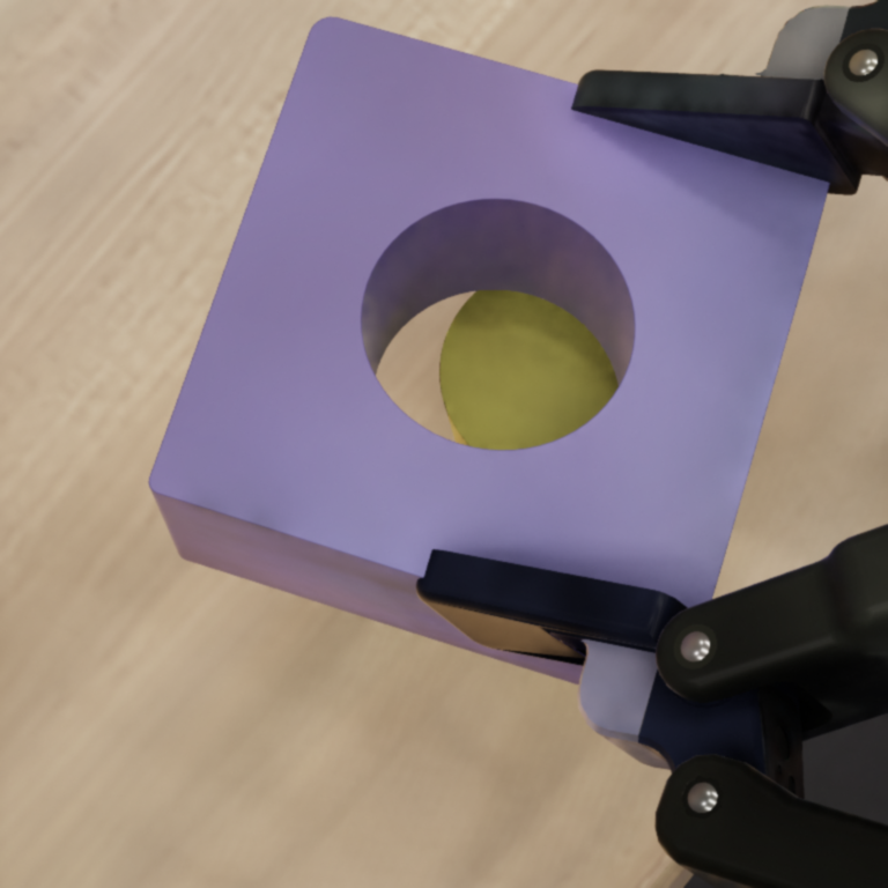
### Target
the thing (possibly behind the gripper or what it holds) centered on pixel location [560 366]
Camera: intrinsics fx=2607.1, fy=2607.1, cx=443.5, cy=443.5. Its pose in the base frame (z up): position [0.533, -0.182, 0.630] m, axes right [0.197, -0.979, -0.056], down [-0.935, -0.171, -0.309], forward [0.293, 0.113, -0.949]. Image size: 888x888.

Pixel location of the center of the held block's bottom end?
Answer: (495, 404)
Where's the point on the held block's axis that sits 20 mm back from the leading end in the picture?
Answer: (498, 362)
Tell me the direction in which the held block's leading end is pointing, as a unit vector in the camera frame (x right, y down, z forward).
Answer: [0.00, 0.29, 0.96]
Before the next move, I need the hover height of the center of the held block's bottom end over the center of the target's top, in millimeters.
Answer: 16.4
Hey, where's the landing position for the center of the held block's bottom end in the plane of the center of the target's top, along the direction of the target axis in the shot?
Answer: (499, 438)
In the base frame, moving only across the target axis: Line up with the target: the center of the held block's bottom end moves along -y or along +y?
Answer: -y
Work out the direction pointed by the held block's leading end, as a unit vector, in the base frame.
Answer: [0.01, 0.06, -1.00]
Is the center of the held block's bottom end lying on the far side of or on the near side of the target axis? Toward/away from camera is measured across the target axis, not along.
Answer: Near side
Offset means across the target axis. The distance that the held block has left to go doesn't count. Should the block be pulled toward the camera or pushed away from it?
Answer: pushed
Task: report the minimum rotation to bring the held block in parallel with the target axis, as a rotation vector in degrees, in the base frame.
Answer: [-3, 1, 0]
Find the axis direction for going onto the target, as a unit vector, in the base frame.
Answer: [0.00, 0.00, -1.00]
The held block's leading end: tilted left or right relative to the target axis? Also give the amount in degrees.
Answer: 3 degrees left
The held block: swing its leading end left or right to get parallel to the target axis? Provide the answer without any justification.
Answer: Right
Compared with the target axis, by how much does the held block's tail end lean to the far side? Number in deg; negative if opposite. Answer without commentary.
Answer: -2
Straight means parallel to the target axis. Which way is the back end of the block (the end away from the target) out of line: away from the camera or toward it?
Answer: Toward it
